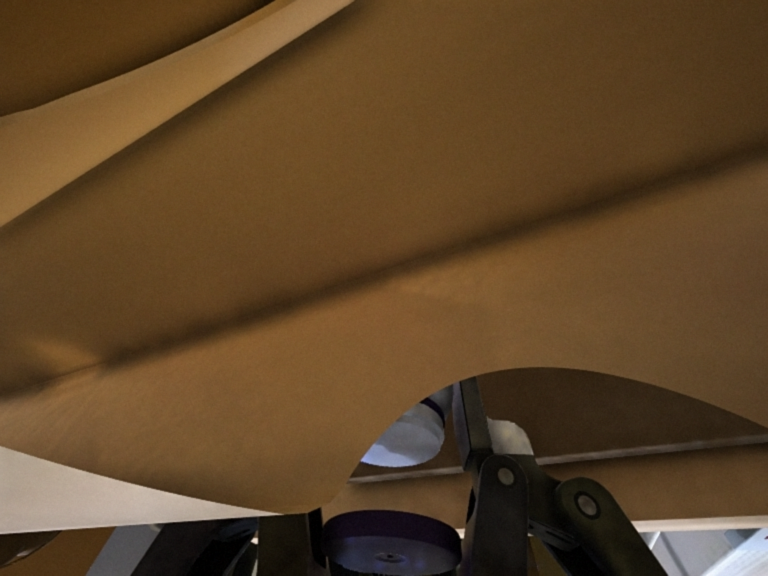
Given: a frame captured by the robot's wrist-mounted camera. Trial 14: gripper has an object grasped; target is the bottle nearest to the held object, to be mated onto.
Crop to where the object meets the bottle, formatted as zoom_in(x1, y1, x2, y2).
zoom_in(310, 336, 550, 576)
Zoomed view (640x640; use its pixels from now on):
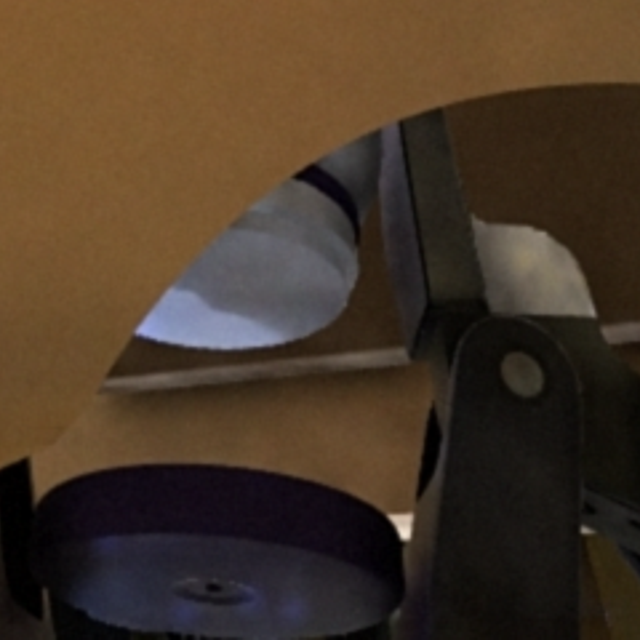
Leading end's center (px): (212, 531)
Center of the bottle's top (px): (212, 295)
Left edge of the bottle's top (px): (77, 287)
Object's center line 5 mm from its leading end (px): (210, 595)
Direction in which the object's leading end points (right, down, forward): [0.06, -0.56, 0.82]
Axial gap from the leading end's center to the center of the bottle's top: 23 mm
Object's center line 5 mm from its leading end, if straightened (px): (210, 595)
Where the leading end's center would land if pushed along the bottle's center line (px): (218, 306)
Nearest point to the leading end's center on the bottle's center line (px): (204, 523)
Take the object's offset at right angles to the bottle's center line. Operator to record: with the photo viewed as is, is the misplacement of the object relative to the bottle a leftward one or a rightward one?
Rightward
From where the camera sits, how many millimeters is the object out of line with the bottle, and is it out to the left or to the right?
1 mm, to the right
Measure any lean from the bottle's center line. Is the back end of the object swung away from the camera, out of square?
No
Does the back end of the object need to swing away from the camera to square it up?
Yes
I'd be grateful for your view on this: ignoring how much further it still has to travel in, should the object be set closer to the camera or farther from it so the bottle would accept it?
closer
